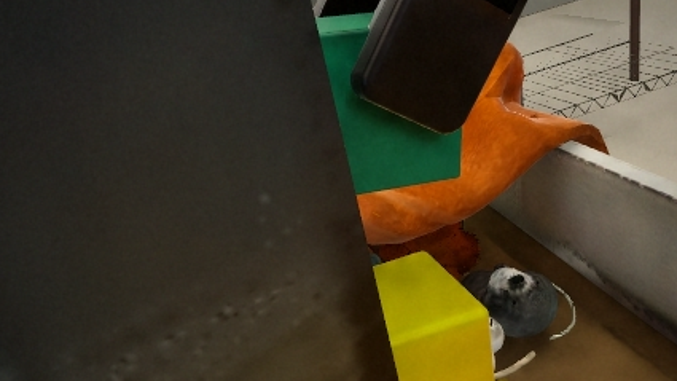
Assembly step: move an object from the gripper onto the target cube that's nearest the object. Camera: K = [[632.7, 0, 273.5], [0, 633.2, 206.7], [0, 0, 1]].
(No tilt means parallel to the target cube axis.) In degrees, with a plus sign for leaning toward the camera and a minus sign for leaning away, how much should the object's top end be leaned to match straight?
+5.1°
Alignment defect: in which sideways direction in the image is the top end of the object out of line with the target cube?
Right
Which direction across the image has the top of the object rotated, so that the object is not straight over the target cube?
Right
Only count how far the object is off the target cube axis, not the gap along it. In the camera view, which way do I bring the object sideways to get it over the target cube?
To the right
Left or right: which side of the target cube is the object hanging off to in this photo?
left
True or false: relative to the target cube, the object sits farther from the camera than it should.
True
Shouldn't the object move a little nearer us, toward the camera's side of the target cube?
Yes
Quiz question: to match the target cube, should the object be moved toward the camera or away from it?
Toward it
